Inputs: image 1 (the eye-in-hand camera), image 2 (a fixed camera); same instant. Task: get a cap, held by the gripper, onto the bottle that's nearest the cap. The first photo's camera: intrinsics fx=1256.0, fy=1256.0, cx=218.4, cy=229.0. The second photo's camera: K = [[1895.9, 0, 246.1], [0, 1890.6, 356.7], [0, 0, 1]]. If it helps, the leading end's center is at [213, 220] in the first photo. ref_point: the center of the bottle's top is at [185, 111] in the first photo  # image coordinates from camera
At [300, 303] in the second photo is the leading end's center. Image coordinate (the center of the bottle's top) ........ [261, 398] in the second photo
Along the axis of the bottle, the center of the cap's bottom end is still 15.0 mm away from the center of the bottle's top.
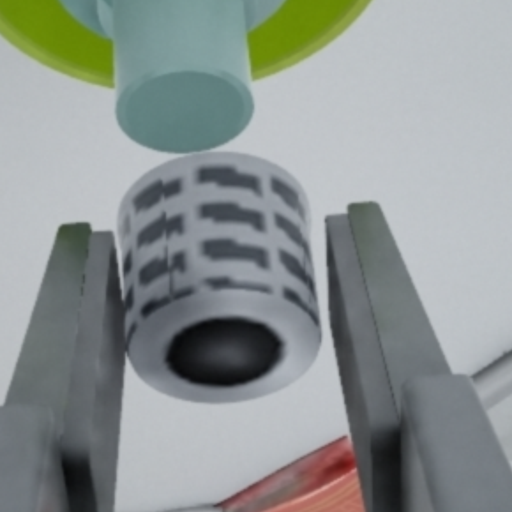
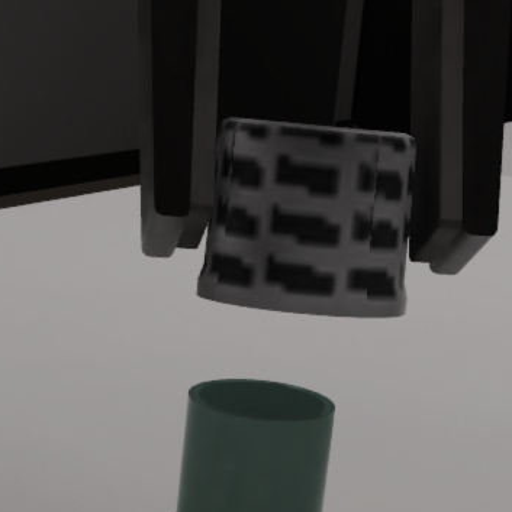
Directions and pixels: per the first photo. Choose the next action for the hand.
Tilt the cap's tail end 7 degrees away from the camera, pivoting on its leading end. Move the cap 3.1 mm left and 6.2 mm toward the camera. Then push it straight on.
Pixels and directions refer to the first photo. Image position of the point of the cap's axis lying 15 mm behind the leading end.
[220, 303]
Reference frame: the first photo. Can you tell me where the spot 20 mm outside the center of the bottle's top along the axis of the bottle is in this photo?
[191, 225]
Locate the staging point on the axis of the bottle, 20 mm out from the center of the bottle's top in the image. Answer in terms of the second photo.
[276, 254]
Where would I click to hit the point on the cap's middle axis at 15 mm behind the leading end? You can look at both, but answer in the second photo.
[312, 188]
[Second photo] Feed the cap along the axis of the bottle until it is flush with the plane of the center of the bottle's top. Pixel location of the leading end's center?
[289, 413]
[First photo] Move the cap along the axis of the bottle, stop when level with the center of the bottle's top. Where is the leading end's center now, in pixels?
[207, 137]
